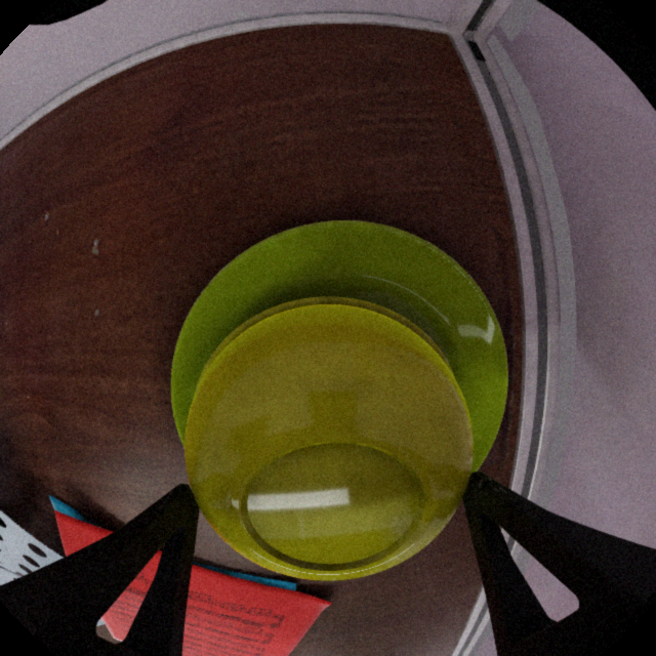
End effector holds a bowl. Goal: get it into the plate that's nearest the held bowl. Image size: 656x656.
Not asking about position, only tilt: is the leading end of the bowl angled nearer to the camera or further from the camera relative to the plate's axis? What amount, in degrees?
Nearer, 1°
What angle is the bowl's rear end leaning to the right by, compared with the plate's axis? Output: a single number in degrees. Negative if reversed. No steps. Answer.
-1
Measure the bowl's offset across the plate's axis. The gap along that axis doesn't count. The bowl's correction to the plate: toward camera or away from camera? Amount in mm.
Toward camera, 9 mm.
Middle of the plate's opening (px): (349, 413)
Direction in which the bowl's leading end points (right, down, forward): [-0.03, -0.12, 0.99]
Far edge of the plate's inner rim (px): (370, 537)
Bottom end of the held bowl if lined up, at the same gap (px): (349, 415)
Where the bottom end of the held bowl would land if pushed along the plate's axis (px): (328, 436)
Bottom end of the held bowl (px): (328, 439)
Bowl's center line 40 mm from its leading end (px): (332, 501)
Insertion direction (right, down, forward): [-0.04, -0.10, 0.99]
